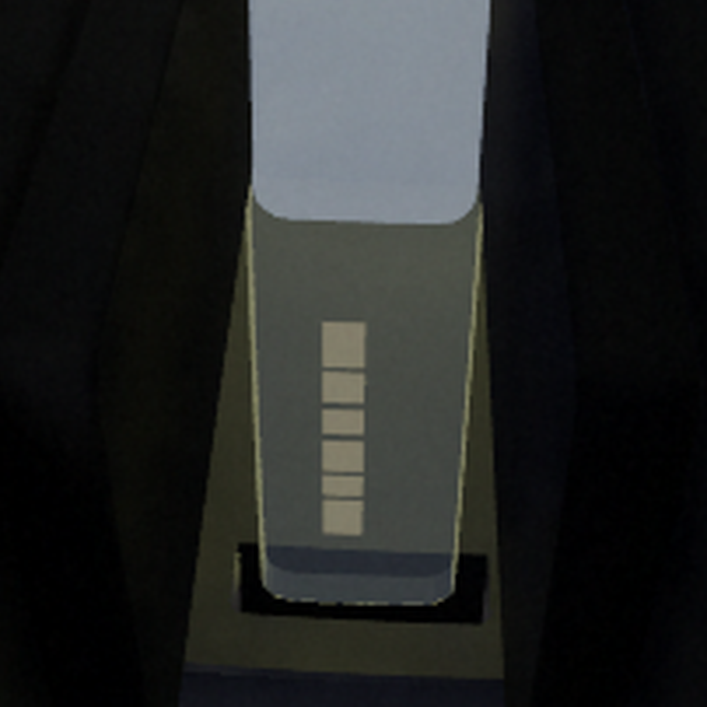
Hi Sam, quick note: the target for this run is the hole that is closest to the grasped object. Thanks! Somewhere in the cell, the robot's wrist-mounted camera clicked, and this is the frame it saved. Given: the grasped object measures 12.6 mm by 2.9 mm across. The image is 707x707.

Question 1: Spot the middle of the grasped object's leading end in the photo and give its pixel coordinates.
(358, 590)
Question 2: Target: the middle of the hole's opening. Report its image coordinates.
(361, 584)
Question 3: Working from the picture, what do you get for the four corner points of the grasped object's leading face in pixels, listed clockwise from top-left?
(267, 571), (450, 577), (451, 608), (264, 602)
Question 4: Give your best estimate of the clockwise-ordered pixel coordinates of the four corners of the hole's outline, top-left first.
(238, 542), (488, 554), (492, 625), (226, 612)
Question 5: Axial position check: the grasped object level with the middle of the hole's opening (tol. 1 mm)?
yes
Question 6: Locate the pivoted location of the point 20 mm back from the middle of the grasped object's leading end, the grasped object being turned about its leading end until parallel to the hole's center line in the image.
(367, 338)
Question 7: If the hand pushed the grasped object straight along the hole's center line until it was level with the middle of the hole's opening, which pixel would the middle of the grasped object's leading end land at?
(358, 598)
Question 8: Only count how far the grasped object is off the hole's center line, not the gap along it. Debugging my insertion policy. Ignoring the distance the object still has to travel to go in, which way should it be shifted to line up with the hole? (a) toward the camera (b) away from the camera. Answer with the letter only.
b
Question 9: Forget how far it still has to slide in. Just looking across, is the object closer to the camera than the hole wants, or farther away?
closer
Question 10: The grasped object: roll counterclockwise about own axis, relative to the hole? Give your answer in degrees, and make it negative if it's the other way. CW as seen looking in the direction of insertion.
+1
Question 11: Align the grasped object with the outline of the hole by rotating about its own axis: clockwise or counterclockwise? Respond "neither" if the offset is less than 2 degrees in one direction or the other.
neither
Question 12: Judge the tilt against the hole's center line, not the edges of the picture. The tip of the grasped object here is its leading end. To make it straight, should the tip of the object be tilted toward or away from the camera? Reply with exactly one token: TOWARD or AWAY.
TOWARD
